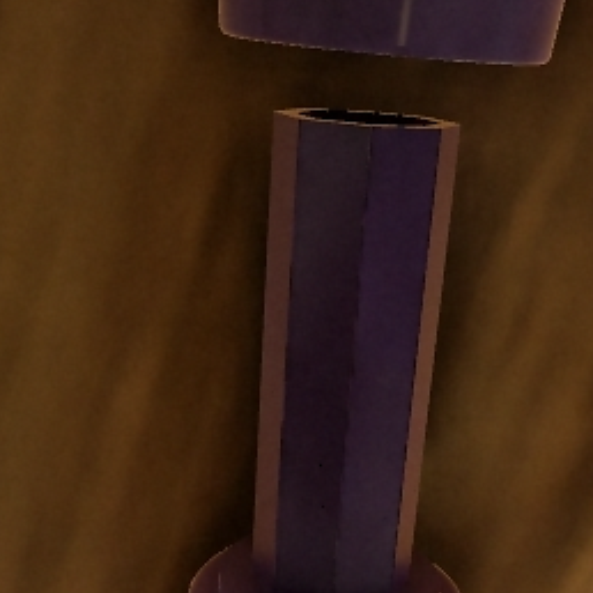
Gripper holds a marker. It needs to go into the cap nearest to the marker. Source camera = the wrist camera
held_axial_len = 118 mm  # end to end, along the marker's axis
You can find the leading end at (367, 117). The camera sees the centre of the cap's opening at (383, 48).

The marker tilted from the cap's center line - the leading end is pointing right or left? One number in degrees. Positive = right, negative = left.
-1
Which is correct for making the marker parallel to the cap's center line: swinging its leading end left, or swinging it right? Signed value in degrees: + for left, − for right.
-1
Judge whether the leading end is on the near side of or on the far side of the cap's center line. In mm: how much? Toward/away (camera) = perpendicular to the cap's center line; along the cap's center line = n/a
Can't tell exactly from this view: somewhere between 7.0 mm to the near side and 7.0 mm to the far side. A closer look or another angle would help.
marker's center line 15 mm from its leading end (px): (343, 407)
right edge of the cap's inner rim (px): (532, 62)
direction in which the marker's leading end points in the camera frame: [0.07, -0.93, -0.37]
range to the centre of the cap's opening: 4.9 cm
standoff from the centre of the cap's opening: 3.2 mm
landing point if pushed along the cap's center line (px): (374, 46)
